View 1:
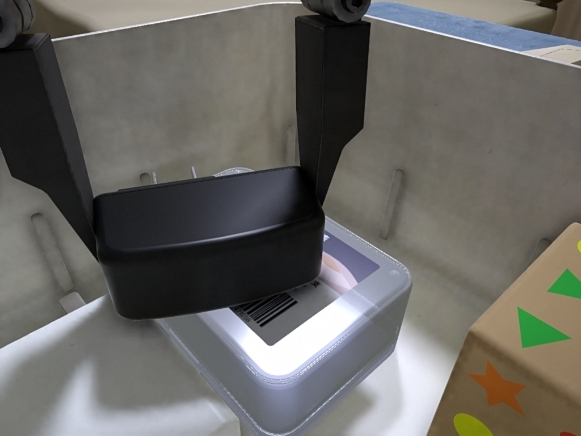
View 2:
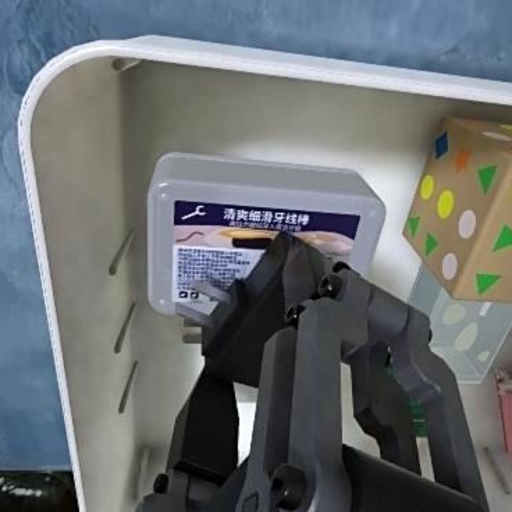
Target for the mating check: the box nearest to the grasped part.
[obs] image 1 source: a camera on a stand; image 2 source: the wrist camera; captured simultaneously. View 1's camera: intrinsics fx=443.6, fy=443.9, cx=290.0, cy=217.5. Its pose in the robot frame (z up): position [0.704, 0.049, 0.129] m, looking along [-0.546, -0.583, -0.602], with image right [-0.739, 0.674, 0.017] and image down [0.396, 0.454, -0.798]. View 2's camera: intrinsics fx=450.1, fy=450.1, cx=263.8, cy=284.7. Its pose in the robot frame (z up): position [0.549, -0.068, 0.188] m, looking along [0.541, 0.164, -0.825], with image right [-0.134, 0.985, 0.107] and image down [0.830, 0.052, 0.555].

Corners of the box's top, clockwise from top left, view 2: [147, 178], [392, 200], [354, 323], [148, 315]
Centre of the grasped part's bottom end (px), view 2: [271, 299]
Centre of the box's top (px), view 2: [264, 260]
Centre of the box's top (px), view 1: [253, 243]
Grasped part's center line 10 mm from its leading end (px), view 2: [275, 314]
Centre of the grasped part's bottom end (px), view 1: [218, 271]
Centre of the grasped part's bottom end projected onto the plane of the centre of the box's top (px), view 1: [219, 276]
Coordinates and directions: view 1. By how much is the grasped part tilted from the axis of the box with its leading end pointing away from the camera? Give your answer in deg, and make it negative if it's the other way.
+1
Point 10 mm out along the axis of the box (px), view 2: [267, 274]
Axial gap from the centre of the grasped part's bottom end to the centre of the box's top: 2.3 mm
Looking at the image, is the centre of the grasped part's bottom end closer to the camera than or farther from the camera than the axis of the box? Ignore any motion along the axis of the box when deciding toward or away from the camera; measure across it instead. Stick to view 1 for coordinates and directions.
Closer
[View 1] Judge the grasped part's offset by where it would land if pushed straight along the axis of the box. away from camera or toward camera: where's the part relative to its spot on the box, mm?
toward camera, 13.9 mm
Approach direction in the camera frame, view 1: [-0.02, 0.80, 0.60]
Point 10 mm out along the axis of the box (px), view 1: [252, 219]
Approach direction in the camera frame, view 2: [-0.11, -0.55, 0.83]
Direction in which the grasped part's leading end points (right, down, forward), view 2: [-0.12, -0.56, 0.82]
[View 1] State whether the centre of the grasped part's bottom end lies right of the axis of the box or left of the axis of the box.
Left
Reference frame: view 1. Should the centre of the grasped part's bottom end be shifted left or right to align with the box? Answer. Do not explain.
Right
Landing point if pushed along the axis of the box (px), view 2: [271, 296]
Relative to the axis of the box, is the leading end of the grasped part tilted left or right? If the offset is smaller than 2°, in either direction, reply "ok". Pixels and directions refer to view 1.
ok
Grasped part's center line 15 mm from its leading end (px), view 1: [214, 231]
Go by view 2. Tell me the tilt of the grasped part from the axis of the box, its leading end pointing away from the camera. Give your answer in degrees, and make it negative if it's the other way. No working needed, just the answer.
-1
